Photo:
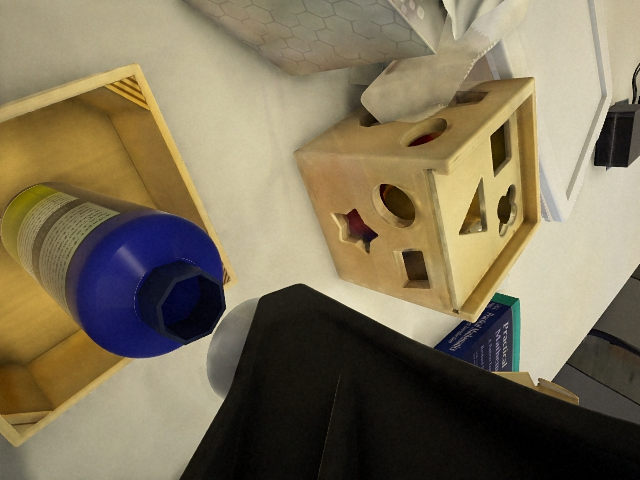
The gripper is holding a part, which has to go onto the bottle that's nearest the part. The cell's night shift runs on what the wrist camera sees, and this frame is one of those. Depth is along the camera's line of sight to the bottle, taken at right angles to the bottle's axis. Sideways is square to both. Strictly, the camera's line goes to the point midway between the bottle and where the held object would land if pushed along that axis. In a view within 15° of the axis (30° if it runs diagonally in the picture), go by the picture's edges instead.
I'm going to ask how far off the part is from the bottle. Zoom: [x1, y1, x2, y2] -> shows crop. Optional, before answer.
[130, 270, 330, 470]
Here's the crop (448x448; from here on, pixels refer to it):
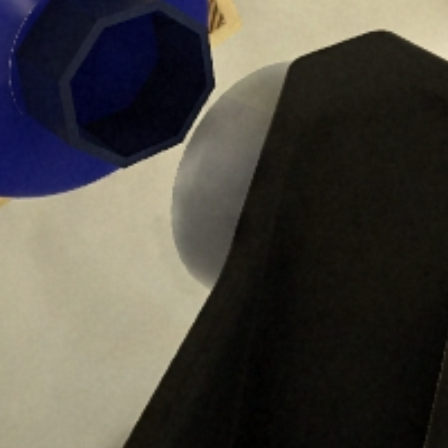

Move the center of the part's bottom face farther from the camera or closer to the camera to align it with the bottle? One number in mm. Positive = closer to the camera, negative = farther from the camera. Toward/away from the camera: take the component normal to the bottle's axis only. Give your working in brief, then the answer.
Leading end at (273, 177), bottle at (142, 84)
Gap along the axis ≈ 25.3 mm
Pushed straight on, it lands at (166, 113)
Its miss has a component of 36.5 px farther from the camera
Scale that way ≈ 5.99 px/mm
Offset = 36.5 / 5.99 = 6.1 mm
Final answer: 6.1

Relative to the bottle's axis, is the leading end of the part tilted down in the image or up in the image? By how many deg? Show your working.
Leading end at (273, 177)
10 mm back along its center line: (327, 202)
If it were straight, that would be at (325, 208)
The difference has a component of 6.6 px up in the image
At about 9.15 px/mm, that's 6.6 / 9.15 = 0.7 mm
Its back end leans asin(0.7 / 10) = 4° that way, so its leading end points down in the image
Final answer: Down, 4°

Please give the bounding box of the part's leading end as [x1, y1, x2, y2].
[169, 60, 361, 297]

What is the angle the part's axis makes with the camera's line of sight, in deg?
43°

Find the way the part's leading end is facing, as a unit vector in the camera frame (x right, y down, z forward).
[-0.72, -0.11, 0.68]

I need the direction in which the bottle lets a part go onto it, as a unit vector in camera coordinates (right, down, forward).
[-0.70, -0.18, 0.69]

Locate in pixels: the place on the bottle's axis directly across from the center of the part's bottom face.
(248, 145)
